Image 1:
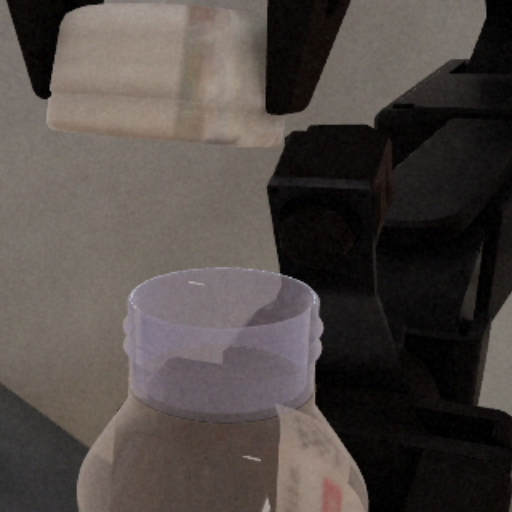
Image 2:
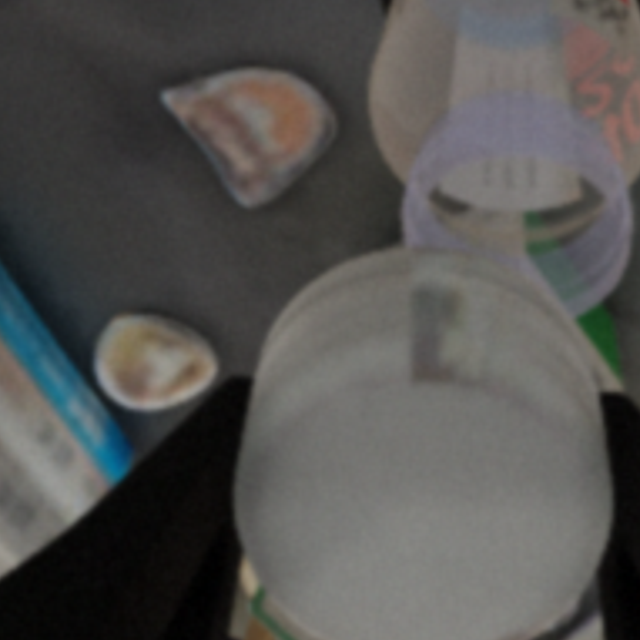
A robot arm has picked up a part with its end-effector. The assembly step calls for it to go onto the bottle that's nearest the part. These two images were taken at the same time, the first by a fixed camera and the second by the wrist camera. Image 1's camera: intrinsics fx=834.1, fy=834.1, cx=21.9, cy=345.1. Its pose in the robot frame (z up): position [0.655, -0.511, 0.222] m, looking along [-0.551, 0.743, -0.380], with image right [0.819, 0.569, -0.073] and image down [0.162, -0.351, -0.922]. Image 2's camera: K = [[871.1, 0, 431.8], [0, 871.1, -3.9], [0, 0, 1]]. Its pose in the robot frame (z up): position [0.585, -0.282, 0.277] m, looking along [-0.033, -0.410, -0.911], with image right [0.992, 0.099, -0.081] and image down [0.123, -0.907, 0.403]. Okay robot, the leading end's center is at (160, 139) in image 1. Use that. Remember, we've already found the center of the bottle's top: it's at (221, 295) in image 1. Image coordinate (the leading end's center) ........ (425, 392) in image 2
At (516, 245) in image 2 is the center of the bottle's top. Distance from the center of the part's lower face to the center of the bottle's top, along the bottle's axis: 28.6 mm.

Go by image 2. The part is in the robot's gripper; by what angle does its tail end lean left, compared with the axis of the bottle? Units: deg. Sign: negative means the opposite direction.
-4
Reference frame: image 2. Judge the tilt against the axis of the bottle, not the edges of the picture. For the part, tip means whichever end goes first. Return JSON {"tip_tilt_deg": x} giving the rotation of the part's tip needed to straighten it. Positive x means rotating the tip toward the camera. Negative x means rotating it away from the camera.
{"tip_tilt_deg": 10}
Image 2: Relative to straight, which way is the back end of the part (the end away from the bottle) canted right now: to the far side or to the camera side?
Camera side
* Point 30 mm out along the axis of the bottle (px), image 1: (223, 131)
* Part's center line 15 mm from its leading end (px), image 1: (171, 51)
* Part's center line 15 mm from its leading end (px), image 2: (423, 485)
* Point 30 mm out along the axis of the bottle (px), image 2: (517, 408)
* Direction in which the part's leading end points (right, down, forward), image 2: [0.01, -0.23, 0.97]
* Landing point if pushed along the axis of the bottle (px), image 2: (441, 241)
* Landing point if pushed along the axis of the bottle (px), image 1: (162, 289)
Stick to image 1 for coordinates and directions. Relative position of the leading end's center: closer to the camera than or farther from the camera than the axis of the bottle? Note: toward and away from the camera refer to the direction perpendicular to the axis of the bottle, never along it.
Farther
